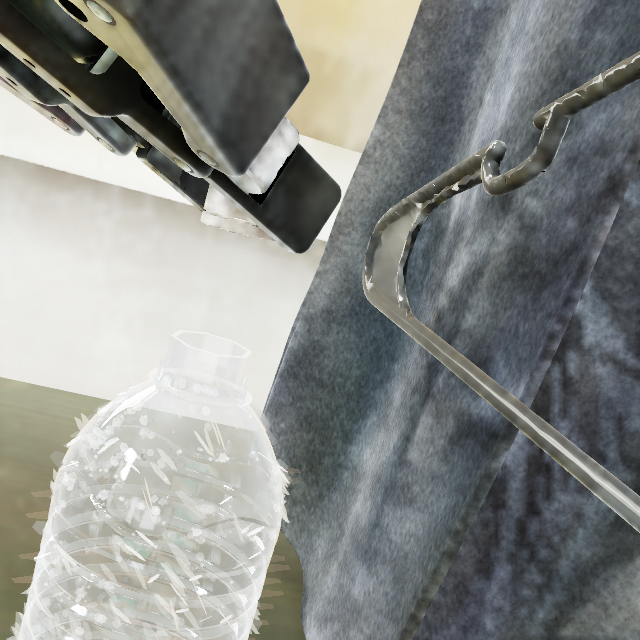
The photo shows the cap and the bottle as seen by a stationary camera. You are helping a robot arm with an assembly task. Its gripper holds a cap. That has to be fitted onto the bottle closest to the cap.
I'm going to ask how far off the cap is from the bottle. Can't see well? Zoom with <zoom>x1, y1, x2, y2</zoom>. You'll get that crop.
<zoom>110, 200, 330, 420</zoom>
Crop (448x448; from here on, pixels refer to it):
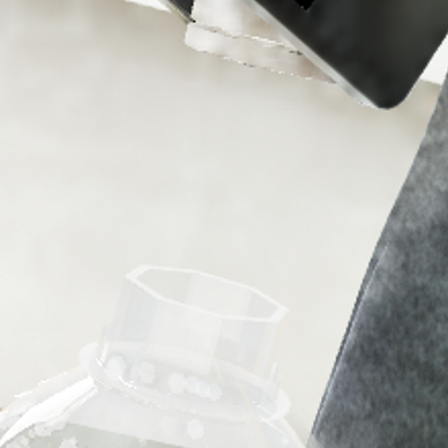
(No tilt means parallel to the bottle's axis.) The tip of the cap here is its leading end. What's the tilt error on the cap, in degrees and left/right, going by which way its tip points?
2.3° right
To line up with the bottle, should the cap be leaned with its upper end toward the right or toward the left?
Its upper end should be leaned toward the right.
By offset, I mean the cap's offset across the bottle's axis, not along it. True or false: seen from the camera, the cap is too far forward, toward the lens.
False
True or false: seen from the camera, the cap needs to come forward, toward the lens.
True
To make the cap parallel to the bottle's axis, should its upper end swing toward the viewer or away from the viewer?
toward
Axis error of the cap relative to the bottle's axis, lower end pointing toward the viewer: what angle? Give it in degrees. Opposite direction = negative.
2.7
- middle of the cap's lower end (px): [288, 67]
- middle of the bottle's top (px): [208, 293]
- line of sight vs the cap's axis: 86.5°
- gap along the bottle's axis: 32.1 mm
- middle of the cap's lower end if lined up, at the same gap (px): [269, 65]
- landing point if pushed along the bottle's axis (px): [228, 291]
